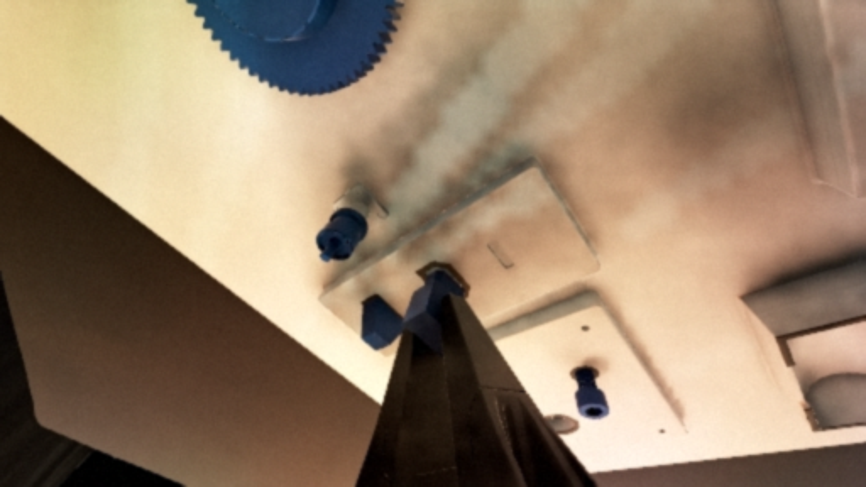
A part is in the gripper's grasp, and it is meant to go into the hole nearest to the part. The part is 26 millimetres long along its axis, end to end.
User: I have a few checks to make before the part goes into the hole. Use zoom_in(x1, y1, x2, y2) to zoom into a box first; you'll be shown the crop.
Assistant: zoom_in(370, 200, 540, 370)
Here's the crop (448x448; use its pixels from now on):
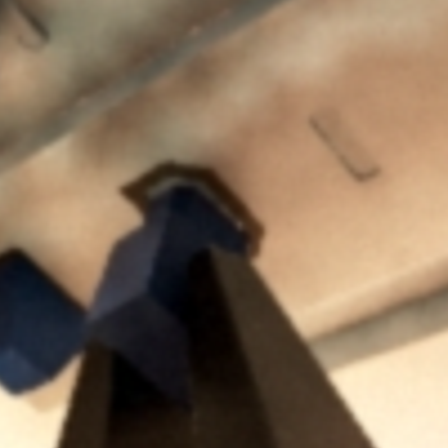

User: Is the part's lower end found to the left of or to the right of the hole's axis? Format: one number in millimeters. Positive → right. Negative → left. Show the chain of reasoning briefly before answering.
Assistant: Leading end at (204, 222), hole at (200, 218)
Gap along the axis ≈ 3.3 mm
Pushed straight in, it lands at (206, 208)
Its miss has a component of 4.7 px right
Scale that way ≈ 6.31 px/mm
Offset = 4.7 / 6.31 = 0.7 mm
Answer: 0.7

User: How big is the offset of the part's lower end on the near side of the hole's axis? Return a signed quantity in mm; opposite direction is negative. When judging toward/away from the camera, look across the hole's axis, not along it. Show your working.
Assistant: Leading end at (204, 222), hole at (200, 218)
Gap along the axis ≈ 3.3 mm
Pushed straight in, it lands at (206, 208)
Its miss has a component of 11.5 px to the near side
Scale that way ≈ 4.7 px/mm
Offset = 11.5 / 4.7 = 2.4 mm
Answer: 2.4

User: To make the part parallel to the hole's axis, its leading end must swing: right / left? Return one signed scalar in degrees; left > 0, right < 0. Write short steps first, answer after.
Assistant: Leading end at (204, 222)
20 mm back along its center line: (179, 319)
If it were straight, that would be at (185, 319)
The difference has a component of 6.2 px left
At about 7.41 px/mm, that's 6.2 / 7.41 = 0.8 mm
Its rear end leans asin(0.8 / 20) = 2° that way, so its leading end points right
Answer: 2

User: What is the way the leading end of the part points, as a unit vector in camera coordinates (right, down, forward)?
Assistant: [0.21, -0.56, 0.80]
